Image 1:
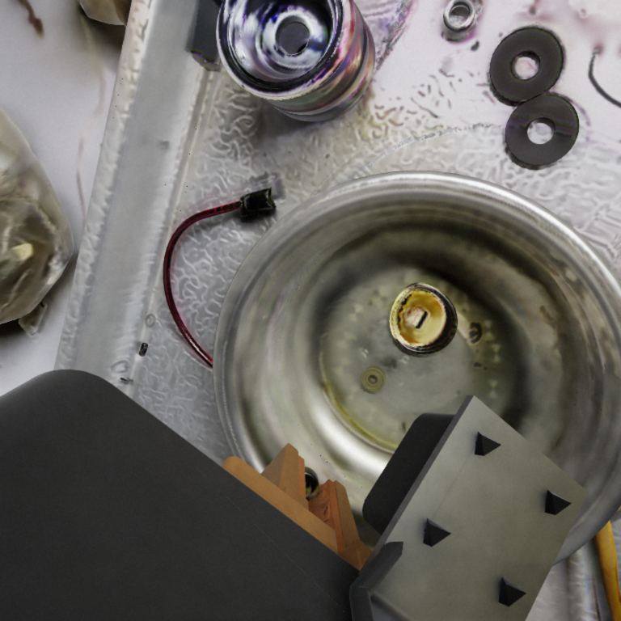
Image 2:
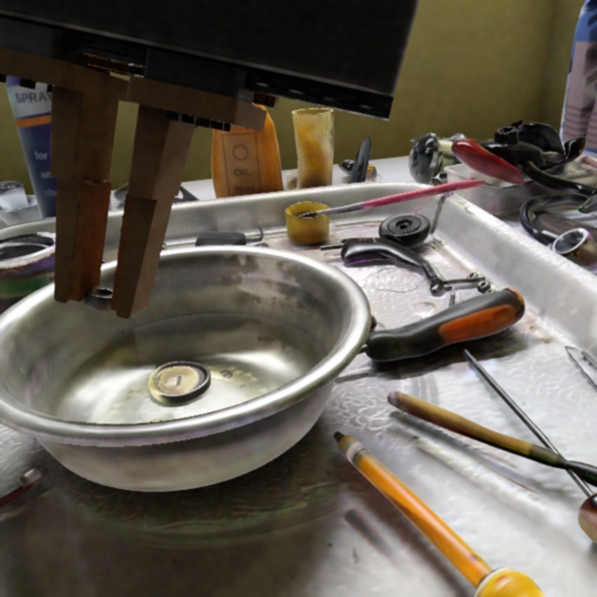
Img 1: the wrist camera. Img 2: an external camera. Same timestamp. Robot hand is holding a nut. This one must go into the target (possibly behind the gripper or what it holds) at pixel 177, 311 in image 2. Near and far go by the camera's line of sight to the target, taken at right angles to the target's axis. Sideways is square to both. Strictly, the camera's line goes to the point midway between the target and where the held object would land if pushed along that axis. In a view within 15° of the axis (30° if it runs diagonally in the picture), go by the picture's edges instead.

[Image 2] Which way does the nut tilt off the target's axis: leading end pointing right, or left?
Left
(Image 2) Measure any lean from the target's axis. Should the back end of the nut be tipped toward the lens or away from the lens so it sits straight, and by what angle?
Toward the lens, 4°
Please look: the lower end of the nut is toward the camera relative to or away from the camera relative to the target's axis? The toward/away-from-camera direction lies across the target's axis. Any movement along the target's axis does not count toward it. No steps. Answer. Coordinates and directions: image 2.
Toward
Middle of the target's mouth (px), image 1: (406, 395)
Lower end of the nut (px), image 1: (302, 480)
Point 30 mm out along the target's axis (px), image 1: (392, 431)
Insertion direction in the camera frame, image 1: [0.30, -0.18, 0.94]
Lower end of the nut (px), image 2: (101, 305)
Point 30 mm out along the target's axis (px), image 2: (163, 235)
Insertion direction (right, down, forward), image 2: [0.06, 0.90, 0.44]
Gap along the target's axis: 21 mm
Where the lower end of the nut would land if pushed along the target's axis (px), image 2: (116, 365)
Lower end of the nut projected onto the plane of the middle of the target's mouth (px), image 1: (321, 451)
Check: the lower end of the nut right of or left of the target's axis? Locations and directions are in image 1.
Left
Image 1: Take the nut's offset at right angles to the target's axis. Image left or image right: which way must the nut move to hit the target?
Image right
